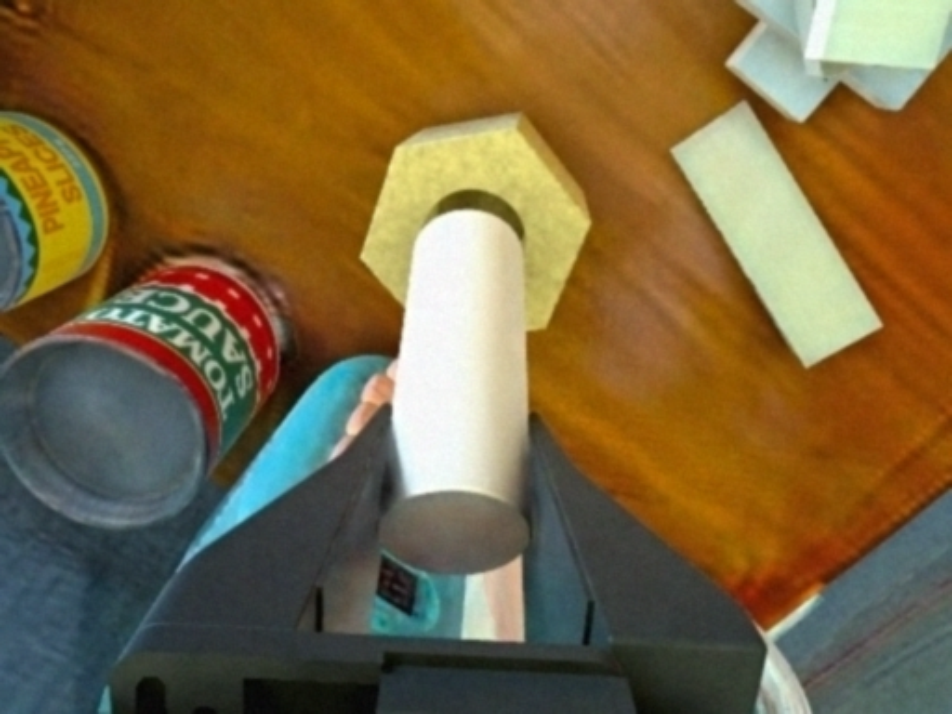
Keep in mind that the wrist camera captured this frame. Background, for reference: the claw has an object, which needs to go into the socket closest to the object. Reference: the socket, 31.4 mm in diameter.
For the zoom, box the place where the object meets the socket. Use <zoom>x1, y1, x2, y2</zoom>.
<zoom>210, 120, 690, 600</zoom>
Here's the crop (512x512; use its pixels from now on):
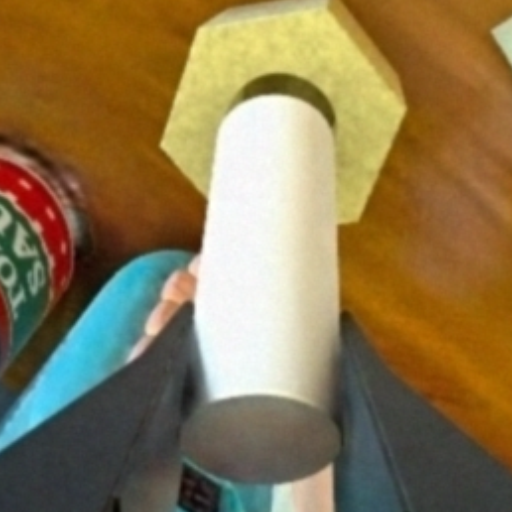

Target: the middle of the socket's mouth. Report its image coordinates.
[280, 128]

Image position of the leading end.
[275, 142]

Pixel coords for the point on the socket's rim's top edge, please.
[280, 72]

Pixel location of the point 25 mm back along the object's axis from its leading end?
[273, 205]

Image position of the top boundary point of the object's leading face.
[274, 93]

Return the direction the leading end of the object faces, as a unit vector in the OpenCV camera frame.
[0.01, -0.69, 0.72]

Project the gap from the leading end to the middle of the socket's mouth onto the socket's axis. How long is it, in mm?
Can't tell exactly from nearly end-on: roughly 9 to 33 mm. A look from the side would help.

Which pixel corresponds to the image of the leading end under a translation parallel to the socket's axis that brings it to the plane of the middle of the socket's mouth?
[280, 128]

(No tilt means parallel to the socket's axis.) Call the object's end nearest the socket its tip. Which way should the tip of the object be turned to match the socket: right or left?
Right

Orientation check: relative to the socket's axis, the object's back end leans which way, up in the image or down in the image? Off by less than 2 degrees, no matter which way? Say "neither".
down

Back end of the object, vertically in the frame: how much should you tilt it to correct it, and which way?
22°, up
